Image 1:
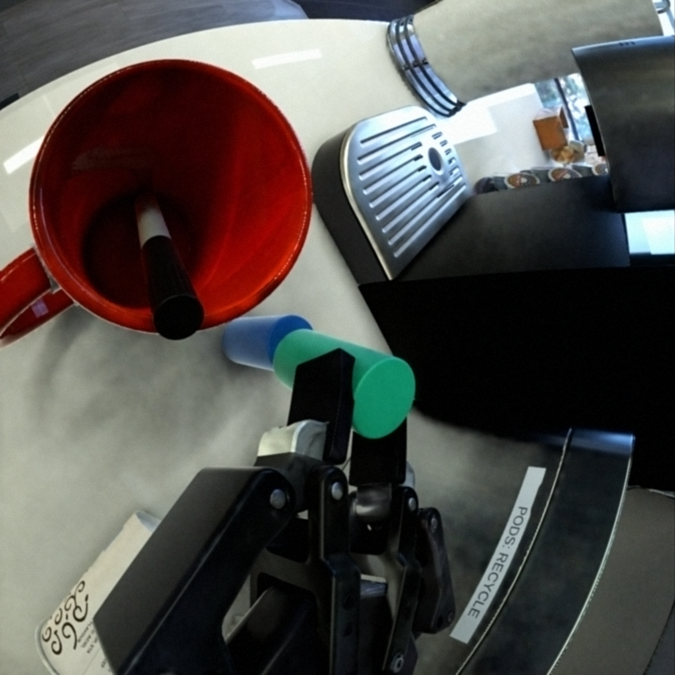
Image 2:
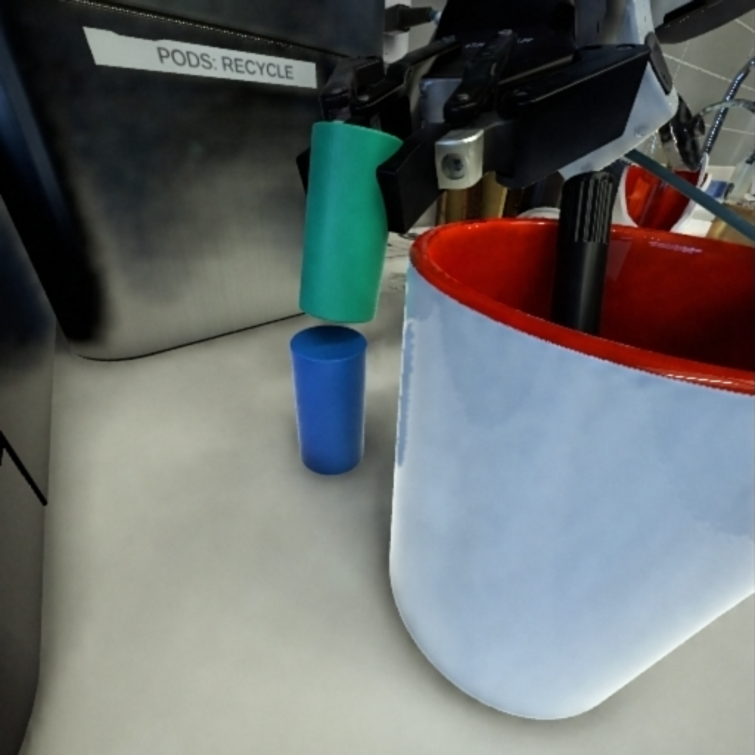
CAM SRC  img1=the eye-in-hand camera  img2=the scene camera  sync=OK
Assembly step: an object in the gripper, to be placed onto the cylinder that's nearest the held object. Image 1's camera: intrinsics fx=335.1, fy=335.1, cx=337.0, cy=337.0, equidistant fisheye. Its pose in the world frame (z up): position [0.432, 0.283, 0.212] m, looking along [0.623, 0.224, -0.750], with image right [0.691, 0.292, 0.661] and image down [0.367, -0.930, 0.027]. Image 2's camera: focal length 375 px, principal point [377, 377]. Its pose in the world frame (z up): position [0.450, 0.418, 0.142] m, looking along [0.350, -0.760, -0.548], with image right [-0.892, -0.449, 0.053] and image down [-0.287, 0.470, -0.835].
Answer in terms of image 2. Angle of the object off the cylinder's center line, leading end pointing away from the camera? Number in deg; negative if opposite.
-8
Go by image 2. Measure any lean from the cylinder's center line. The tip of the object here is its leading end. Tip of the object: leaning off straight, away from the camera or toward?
Toward
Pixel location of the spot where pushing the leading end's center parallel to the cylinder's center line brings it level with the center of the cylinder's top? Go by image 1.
[289, 357]
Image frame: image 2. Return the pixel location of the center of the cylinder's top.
[329, 340]
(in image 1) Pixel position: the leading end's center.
[300, 359]
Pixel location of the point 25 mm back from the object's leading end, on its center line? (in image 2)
[345, 244]
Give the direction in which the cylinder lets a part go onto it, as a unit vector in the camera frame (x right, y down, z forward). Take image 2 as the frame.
[-0.05, 0.83, 0.55]
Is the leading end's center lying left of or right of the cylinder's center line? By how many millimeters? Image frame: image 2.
Right, 3.4 mm
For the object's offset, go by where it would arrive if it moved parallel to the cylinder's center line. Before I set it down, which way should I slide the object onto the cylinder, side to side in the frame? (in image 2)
Left
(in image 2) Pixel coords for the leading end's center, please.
[337, 311]
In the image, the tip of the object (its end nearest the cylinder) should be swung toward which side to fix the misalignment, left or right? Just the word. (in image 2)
right
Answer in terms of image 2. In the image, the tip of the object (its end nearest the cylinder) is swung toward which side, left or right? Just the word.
left
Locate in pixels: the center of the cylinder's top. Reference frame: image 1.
[293, 344]
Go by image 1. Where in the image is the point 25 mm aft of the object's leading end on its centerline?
[330, 373]
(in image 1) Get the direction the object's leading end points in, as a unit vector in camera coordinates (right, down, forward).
[-0.57, -0.18, 0.80]
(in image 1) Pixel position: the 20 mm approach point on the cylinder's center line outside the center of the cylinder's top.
[318, 346]
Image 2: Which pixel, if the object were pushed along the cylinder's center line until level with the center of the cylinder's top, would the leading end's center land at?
[337, 334]
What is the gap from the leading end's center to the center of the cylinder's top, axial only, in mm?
9.5 mm
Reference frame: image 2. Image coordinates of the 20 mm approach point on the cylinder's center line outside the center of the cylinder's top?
[328, 290]
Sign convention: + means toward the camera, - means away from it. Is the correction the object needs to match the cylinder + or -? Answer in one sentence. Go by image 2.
The correction is +.
